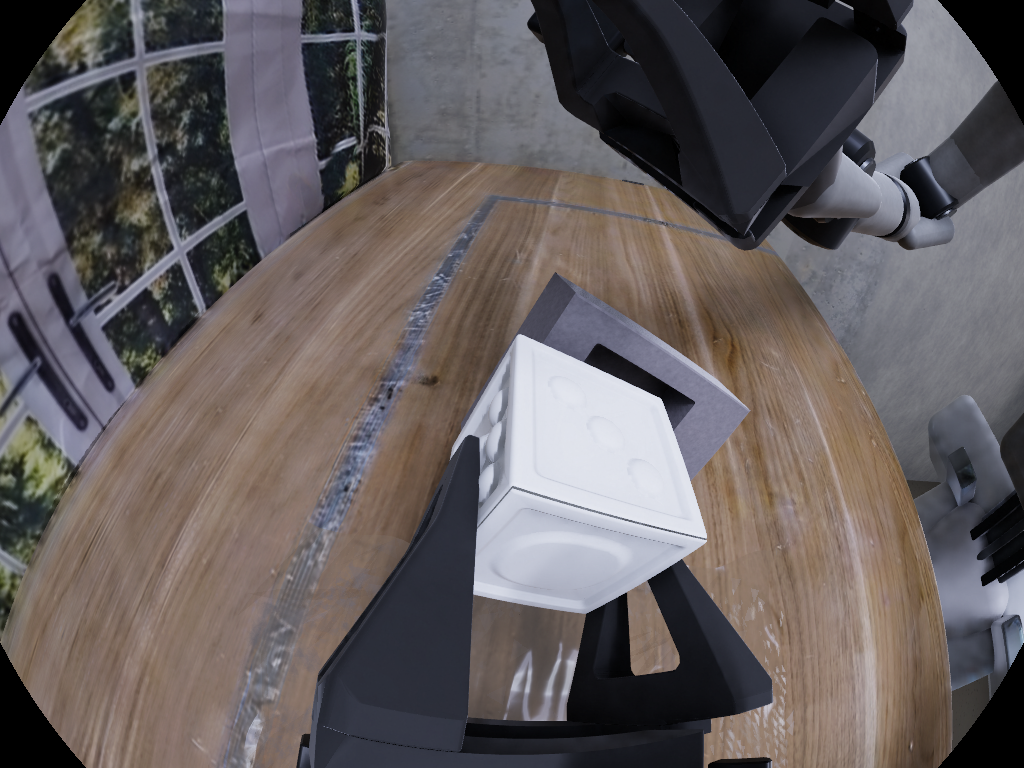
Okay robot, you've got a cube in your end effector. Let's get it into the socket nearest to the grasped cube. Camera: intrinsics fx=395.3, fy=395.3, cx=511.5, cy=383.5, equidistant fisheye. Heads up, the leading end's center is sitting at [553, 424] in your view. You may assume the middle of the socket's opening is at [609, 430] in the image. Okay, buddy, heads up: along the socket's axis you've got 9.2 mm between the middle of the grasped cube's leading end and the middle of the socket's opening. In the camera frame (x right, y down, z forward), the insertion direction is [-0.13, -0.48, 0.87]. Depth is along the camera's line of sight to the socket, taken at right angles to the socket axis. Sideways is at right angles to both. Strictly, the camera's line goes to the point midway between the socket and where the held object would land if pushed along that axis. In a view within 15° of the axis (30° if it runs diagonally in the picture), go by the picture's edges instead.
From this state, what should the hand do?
Tilt the cube's tail end 12 degrees to the right and 5 degrees toward the viewer, pivoting on its leading end. Roll it 5 degrees clockwise, as seen from its tail end. Shift the cube 17.3 mm to the right and 21.7 mm away from the viewer. Then slide it straight in.

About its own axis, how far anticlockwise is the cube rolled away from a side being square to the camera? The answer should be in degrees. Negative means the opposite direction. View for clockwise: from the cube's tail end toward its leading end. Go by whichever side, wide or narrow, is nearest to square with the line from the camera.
-33
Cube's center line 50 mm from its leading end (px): [559, 560]
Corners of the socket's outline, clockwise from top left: [597, 342], [696, 402], [616, 496], [514, 458]
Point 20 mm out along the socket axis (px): [628, 463]
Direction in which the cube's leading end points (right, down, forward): [0.03, -0.62, 0.78]
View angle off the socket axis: 41 degrees
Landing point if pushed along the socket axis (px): [547, 409]
